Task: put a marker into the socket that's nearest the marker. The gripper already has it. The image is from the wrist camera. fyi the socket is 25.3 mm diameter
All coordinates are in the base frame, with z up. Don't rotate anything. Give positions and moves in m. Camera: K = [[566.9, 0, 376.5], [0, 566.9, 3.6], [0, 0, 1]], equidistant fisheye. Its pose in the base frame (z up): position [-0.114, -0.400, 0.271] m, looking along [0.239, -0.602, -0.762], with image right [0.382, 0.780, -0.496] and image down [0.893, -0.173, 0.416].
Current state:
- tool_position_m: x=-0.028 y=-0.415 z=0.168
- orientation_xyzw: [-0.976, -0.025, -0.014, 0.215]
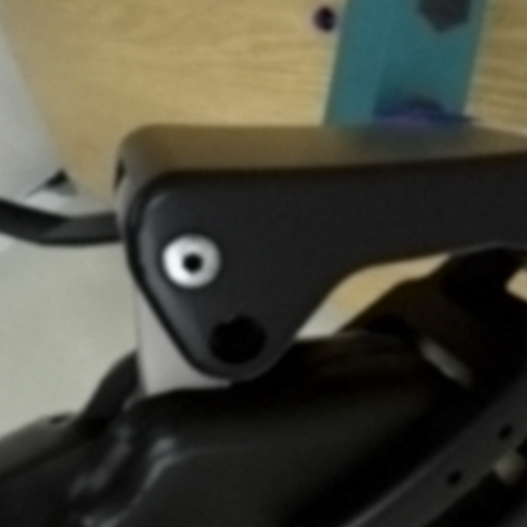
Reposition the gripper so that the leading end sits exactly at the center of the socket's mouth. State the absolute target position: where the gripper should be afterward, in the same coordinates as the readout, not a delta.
x=-0.020 y=-0.411 z=0.157
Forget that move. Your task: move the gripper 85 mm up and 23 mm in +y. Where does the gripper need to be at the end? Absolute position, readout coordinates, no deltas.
x=-0.028 y=-0.392 z=0.253
